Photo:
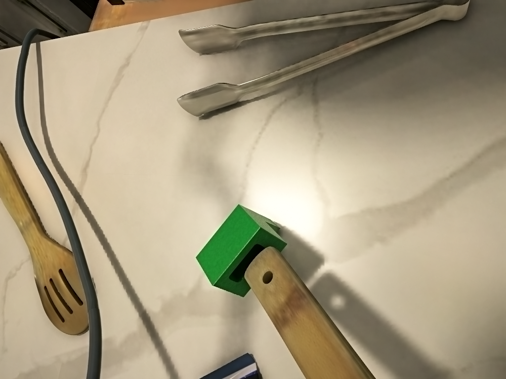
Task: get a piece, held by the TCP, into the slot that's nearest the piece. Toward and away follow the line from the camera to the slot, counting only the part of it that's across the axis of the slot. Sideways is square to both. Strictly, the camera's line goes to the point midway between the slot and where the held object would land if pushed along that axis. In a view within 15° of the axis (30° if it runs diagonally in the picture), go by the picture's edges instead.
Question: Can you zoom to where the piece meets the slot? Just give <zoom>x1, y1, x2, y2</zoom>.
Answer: <zoom>170, 159, 390, 379</zoom>
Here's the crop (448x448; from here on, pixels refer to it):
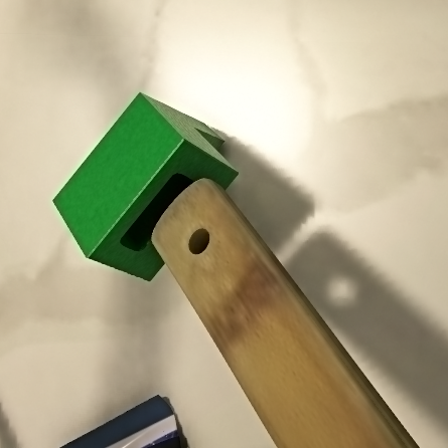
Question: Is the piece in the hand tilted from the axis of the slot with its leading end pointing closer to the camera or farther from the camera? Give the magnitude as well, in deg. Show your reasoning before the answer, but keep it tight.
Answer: Leading end at (179, 206)
50 mm back along its center line: (265, 330)
If it were straight, that would be at (282, 330)
The difference has a component of 10.1 px closer to the camera
At about 2.15 px/mm, that's 10.1 / 2.15 = 4.7 mm
Its back end leans asin(4.7 / 50) = 5° that way, so its leading end points farther from the camera
=> farther, 5 deg
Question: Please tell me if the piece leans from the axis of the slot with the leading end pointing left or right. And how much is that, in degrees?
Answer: right, 4 deg
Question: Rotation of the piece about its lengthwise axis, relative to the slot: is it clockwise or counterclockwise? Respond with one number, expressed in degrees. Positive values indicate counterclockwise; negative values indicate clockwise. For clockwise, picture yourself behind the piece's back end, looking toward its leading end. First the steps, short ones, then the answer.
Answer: Across its leading end, its midline runs from (160, 228) to (199, 183)
Matched to the slot, that would run from (160, 228) to (199, 183)
So it's rolled about 0°
=> 0
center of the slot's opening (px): (158, 212)
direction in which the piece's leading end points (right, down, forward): [-0.39, -0.41, 0.82]
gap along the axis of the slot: 2.6 mm
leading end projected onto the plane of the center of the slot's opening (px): (175, 200)
